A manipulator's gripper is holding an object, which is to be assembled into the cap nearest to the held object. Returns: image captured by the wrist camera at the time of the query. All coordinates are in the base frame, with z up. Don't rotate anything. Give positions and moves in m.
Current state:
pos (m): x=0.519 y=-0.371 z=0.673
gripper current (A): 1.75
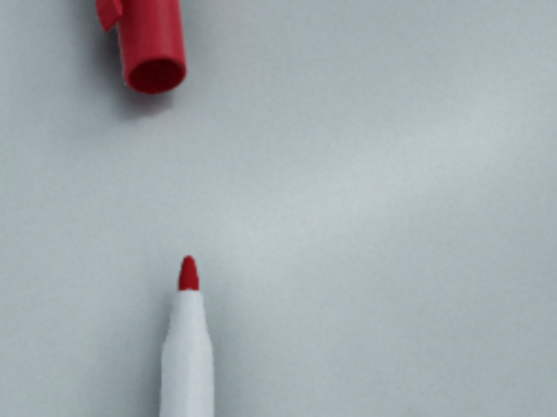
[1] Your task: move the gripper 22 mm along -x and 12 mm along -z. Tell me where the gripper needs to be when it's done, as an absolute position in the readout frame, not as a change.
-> x=0.497 y=-0.371 z=0.661
